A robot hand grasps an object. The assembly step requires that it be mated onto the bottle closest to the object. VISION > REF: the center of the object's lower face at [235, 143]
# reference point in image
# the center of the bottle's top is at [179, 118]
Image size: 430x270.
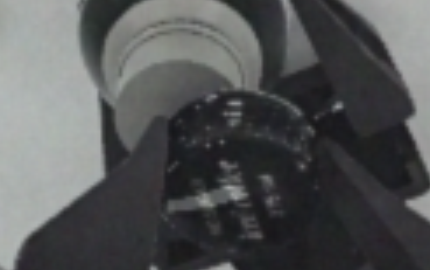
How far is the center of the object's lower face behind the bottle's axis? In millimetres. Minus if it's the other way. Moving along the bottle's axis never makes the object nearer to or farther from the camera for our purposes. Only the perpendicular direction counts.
4.7
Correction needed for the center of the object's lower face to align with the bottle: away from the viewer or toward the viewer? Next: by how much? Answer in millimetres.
4.7 mm toward
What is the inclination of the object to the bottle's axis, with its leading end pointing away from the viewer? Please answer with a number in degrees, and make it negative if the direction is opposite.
-10
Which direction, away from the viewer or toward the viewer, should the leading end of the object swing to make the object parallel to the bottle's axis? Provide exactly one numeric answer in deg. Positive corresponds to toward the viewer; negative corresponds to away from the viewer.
-10
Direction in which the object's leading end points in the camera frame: [0.07, -0.56, 0.83]
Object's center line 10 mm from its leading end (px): [237, 173]
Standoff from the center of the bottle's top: 4.3 mm
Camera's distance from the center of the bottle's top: 19.9 cm
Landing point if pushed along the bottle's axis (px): [235, 134]
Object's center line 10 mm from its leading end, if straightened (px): [237, 167]
